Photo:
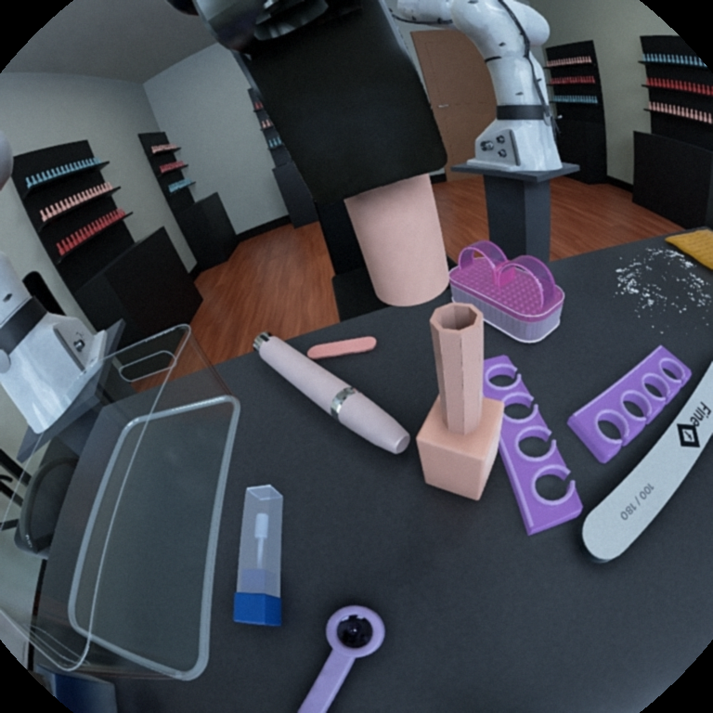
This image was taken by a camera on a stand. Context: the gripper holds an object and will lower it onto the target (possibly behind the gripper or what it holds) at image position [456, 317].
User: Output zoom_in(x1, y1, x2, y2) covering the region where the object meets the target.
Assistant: zoom_in(280, 130, 560, 410)
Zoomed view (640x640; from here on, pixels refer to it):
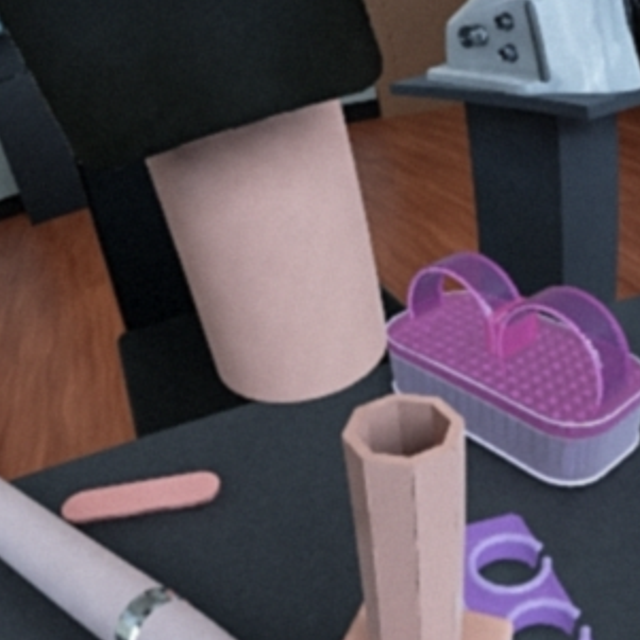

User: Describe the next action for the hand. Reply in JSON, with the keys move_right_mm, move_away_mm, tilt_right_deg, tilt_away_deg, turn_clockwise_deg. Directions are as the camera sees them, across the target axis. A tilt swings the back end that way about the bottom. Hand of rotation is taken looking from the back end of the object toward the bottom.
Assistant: {"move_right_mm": 9.6, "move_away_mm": -0.9, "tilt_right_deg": 2, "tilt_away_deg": 6, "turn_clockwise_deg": 0}

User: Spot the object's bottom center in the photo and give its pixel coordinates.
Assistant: (300, 346)

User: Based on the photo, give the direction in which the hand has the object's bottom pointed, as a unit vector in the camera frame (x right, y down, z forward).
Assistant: [0.30, 0.65, 0.69]

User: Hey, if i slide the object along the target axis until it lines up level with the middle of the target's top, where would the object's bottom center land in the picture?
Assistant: (317, 433)

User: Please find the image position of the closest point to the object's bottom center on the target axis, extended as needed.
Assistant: (394, 337)

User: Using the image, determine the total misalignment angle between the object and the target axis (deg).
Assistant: 6.0
